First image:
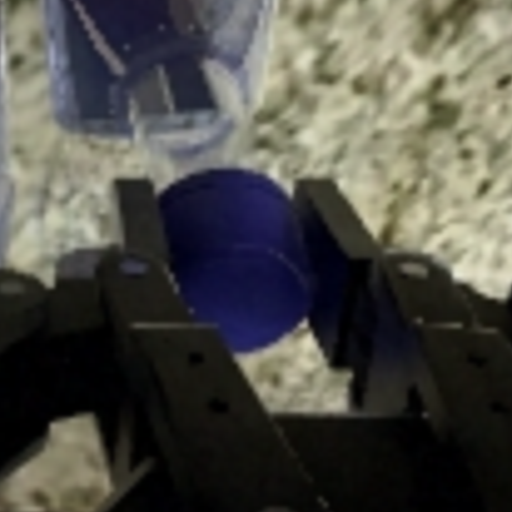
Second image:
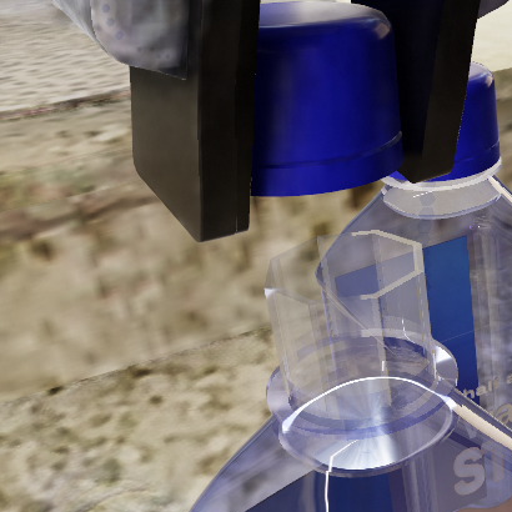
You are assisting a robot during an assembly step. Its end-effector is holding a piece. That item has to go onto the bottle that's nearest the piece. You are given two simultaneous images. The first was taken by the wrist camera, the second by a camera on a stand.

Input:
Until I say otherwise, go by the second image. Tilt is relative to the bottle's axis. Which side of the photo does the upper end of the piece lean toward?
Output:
The right.
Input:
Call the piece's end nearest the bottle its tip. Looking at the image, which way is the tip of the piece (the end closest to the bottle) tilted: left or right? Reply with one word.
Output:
left
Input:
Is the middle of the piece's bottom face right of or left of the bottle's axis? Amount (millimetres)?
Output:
4.5 mm left
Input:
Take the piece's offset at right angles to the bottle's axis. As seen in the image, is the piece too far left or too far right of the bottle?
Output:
Too far left
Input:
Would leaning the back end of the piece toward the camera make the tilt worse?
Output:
No
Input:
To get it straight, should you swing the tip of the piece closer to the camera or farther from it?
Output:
farther
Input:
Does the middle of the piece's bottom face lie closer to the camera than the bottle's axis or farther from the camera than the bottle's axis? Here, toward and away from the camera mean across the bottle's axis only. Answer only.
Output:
farther
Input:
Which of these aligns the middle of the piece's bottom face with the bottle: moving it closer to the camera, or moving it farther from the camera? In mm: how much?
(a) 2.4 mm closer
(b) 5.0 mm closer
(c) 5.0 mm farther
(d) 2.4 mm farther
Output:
b
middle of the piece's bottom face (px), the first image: x=217, y=227
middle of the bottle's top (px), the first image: x=199, y=156
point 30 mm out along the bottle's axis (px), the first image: x=230, y=253
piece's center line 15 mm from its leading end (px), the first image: x=227, y=281
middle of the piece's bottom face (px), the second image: x=300, y=164
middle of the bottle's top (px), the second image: x=345, y=264
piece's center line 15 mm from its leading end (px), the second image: x=289, y=65
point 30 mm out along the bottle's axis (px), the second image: x=317, y=76
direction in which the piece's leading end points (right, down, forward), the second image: [0.02, 0.91, 0.41]
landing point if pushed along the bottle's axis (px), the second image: x=315, y=255
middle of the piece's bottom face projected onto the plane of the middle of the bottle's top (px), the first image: x=203, y=180
